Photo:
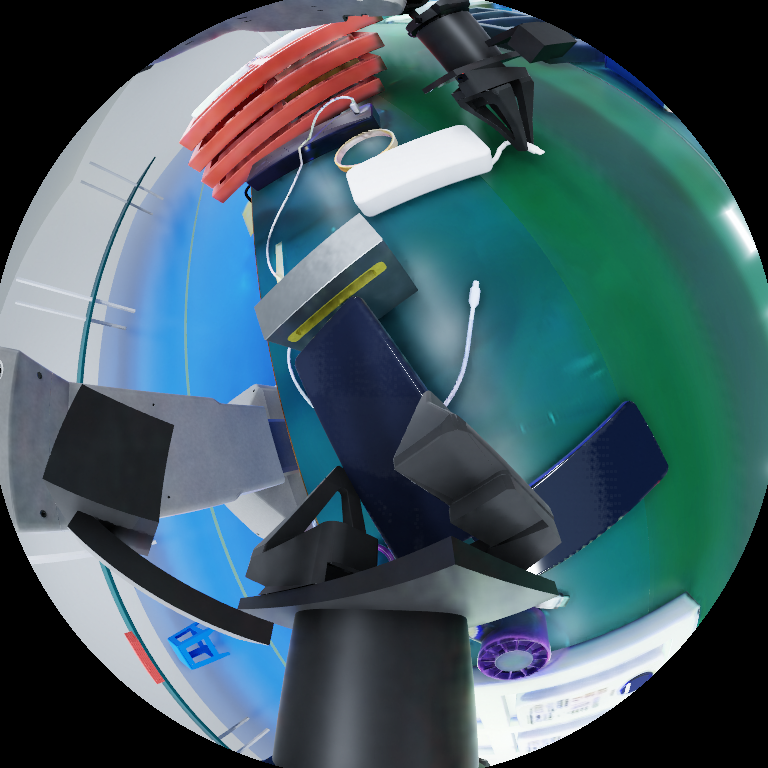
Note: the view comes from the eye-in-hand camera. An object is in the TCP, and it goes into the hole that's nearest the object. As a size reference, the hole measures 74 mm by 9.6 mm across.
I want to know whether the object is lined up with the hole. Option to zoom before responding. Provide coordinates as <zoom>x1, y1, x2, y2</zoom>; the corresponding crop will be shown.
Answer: <zoom>160, 110, 570, 520</zoom>
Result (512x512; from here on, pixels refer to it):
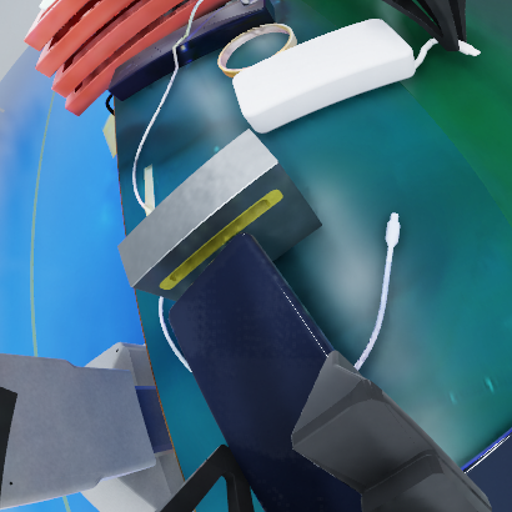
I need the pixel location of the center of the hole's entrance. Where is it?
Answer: (217, 241)
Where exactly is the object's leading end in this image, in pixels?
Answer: (204, 274)
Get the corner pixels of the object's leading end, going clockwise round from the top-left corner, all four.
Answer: (238, 229), (247, 234), (176, 313), (166, 311)
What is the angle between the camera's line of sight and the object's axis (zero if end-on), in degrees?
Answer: 51°
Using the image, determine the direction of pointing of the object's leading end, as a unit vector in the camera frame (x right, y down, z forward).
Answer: [-0.49, -0.78, 0.39]
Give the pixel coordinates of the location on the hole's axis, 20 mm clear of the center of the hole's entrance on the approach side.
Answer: (231, 267)
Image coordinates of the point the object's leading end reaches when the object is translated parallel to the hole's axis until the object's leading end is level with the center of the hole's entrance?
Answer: (198, 261)
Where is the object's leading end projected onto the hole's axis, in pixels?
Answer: (224, 254)
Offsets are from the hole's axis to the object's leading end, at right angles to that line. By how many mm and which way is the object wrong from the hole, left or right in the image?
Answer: 15.2 mm left
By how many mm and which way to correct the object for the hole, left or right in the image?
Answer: 15.2 mm right
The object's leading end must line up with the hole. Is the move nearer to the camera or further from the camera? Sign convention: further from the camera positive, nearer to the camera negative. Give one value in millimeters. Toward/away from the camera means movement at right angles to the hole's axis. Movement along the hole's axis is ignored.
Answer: -8.8
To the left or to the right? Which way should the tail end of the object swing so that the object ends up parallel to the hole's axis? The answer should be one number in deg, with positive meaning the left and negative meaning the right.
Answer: 2
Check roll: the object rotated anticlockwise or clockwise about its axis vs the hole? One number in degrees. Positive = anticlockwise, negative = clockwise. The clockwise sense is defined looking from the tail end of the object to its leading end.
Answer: 7
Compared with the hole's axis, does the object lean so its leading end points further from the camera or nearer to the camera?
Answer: further
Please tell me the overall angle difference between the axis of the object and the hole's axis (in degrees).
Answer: 6°
